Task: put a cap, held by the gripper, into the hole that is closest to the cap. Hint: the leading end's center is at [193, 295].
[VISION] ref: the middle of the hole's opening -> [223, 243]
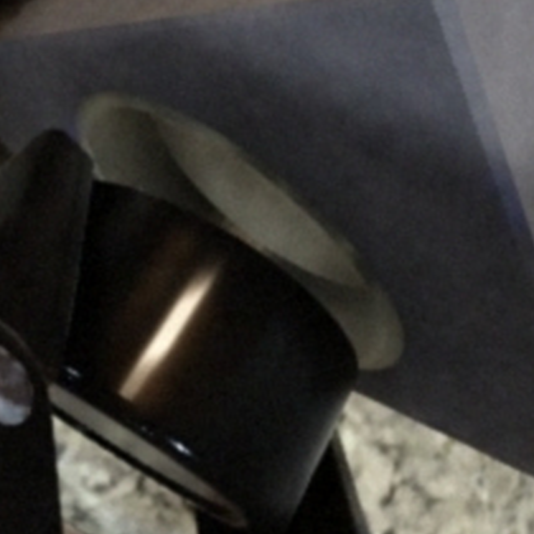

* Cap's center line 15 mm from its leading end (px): [133, 393]
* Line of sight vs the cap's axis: 71°
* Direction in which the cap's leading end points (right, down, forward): [0.51, -0.78, 0.36]
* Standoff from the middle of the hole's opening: 9.2 mm
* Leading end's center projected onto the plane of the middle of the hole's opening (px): [235, 244]
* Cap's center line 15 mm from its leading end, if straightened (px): [120, 385]
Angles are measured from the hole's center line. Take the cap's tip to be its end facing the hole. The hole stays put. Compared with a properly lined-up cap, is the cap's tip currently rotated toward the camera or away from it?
The tip is rotated 6° away from the camera.
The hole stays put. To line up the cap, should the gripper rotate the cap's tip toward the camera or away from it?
Rotate the tip 6° toward the camera.
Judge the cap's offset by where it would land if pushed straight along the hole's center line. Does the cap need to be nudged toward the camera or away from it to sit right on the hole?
Away from it
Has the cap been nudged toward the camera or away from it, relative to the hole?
Toward it
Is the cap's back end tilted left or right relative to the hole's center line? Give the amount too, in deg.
7° right
